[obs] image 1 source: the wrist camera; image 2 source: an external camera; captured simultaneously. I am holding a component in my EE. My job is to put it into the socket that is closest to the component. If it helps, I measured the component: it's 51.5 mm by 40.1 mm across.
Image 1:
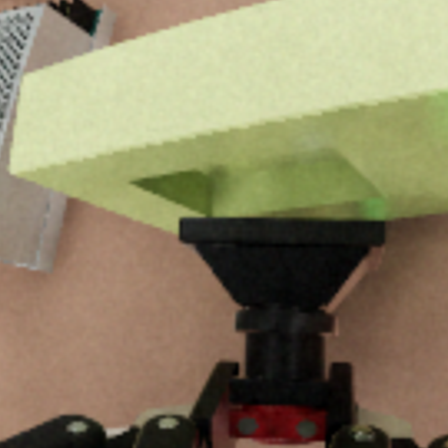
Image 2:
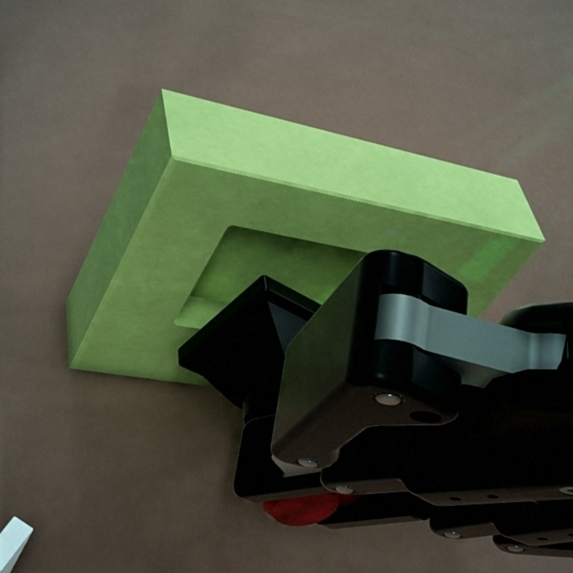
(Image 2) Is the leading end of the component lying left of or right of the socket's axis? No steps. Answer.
left

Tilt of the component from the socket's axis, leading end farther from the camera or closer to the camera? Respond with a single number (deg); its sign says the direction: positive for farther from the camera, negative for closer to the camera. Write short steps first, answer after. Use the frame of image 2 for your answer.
Leading end at (282, 342)
50 mm back along its center line: (307, 481)
If it were straight, that would be at (313, 485)
The difference has a component of 4.6 px closer to the camera
At about 1.81 px/mm, that's 4.6 / 1.81 = 2.5 mm
Its back end leans asin(2.5 / 50) = 3° that way, so its leading end points farther from the camera
Answer: +3

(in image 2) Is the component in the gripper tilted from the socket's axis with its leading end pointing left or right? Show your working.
Leading end at (282, 342)
50 mm back along its center line: (307, 481)
If it were straight, that would be at (313, 485)
The difference has a component of 5.5 px left
At about 3.66 px/mm, that's 5.5 / 3.66 = 1.5 mm
Its back end leans asin(1.5 / 50) = 2° that way, so its leading end points right
Answer: right

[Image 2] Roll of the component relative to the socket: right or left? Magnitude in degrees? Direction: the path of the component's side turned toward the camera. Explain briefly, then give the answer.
Across its leading end, its midline runs from (240, 377) to (327, 305)
Matched to the socket, that would run from (256, 382) to (310, 299)
So it's rolled about 17° right
Answer: 17° right

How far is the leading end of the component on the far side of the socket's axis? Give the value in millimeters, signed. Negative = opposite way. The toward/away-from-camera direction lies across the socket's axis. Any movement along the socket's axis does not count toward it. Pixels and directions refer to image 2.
+11.2

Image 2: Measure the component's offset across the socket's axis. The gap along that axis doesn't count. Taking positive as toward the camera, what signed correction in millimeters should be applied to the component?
+11.2 mm
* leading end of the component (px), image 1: (288, 233)
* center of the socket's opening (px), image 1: (261, 189)
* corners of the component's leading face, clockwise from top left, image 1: (178, 214), (386, 217), (378, 249), (213, 246)
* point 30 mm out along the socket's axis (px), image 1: (262, 302)
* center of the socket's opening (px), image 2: (285, 292)
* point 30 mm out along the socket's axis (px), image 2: (303, 371)
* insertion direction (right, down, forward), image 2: [-0.17, -0.75, 0.64]
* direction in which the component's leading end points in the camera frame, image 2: [-0.14, -0.72, 0.68]
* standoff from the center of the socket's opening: 10.1 mm
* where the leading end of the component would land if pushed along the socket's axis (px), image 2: (277, 317)
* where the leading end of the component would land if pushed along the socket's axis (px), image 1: (287, 198)

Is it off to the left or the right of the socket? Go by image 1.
right
